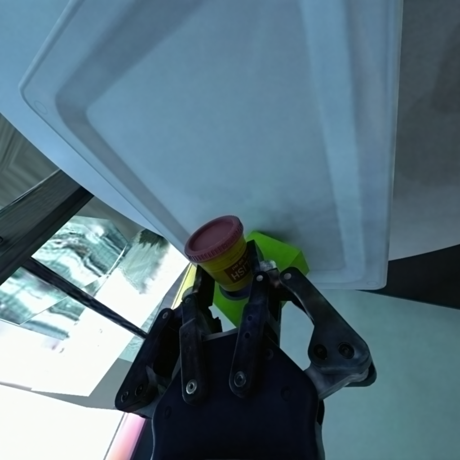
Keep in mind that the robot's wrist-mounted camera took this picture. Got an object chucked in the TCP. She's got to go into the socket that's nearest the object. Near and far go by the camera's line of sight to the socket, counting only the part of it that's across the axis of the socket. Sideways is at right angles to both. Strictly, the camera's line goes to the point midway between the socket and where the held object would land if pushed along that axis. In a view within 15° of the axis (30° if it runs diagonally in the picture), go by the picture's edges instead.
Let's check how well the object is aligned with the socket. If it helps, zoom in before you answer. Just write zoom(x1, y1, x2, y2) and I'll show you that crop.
zoom(170, 210, 300, 340)
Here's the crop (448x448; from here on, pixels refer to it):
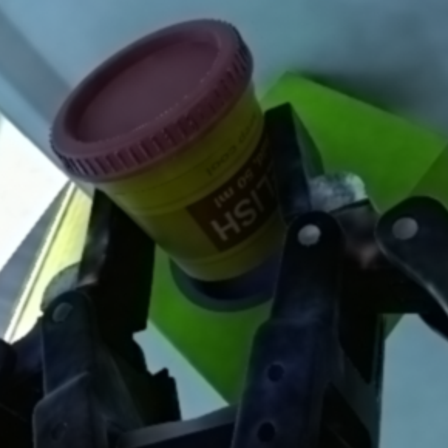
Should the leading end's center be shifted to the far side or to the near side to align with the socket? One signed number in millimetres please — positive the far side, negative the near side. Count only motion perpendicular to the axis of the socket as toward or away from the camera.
11.4
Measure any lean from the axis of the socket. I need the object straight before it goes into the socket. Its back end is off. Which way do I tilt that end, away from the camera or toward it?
Toward the camera.
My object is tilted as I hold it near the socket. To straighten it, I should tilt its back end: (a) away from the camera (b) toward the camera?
b
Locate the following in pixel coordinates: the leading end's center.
[235, 225]
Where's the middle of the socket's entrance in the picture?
[241, 231]
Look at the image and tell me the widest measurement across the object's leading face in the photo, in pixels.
136
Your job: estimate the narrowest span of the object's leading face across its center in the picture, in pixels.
86
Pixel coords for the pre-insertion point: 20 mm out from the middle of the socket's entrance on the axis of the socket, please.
[211, 195]
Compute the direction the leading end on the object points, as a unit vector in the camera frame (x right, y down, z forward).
[0.46, 0.77, 0.44]
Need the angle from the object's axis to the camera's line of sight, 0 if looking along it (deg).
52
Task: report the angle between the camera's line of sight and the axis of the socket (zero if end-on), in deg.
40
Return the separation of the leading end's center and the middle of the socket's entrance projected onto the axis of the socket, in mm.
16.8
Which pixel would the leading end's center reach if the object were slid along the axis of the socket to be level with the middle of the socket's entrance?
[261, 255]
